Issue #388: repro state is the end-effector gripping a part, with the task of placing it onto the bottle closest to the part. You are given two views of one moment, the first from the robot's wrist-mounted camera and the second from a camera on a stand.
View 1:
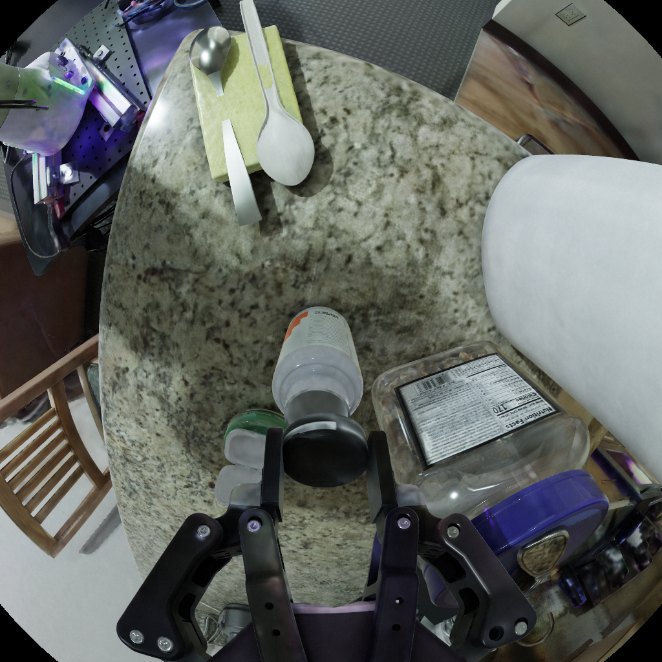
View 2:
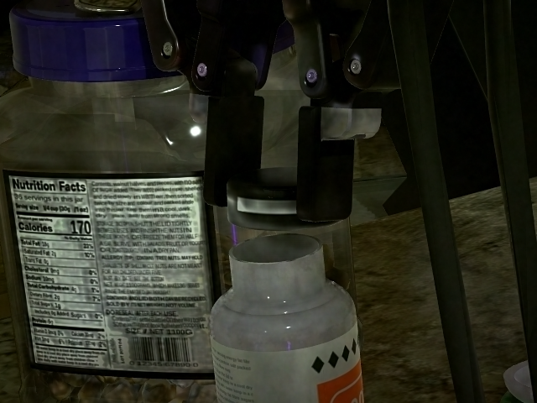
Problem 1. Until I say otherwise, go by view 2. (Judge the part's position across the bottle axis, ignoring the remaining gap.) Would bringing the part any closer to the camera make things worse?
No

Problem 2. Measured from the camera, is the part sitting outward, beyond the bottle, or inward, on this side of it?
Outward

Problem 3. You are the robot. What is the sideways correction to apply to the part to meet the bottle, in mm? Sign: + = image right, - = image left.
-4.7 mm

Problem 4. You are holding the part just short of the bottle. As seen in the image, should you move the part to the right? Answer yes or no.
No

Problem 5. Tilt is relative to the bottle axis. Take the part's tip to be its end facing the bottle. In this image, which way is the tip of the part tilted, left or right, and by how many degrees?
Left, 4.1 degrees

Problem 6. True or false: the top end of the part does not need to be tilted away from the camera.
True
